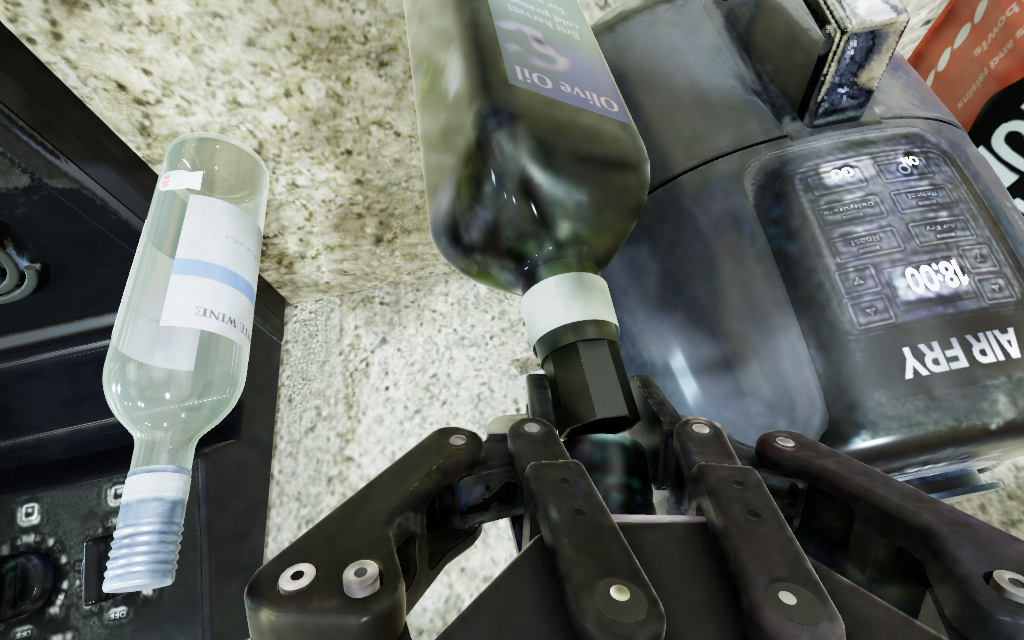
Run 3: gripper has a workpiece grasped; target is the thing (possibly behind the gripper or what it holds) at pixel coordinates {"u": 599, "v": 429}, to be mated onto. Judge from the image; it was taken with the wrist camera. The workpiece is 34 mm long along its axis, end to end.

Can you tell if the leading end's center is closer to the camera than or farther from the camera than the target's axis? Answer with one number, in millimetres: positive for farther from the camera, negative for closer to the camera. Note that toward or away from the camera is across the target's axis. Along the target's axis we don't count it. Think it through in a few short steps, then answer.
Leading end at (595, 456), target at (599, 429)
Gap along the axis ≈ 6.8 mm
Pushed straight on, it lands at (590, 435)
Its miss has a component of 3.7 px farther from the camera
Scale that way ≈ 0.84 px/mm
Offset = 3.7 / 0.84 = 4.4 mm
=> 4.4
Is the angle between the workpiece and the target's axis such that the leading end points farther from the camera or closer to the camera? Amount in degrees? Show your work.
If it were straight, the workpiece would be seen about 78° from end-on
It's seen about 66° from end-on
Its rear end leans 78 - 66 = 12° closer to the camera, so its leading end points farther from the camera
=> farther, 12°
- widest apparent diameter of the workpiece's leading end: 100 px
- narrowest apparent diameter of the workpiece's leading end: 42 px
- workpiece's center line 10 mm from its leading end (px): (598, 488)
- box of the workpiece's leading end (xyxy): [545, 433, 645, 475]
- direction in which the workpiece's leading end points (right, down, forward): [0.01, -0.76, 0.65]
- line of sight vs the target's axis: 75°
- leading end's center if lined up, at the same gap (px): (605, 450)
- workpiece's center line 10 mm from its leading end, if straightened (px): (603, 489)
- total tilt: 14°
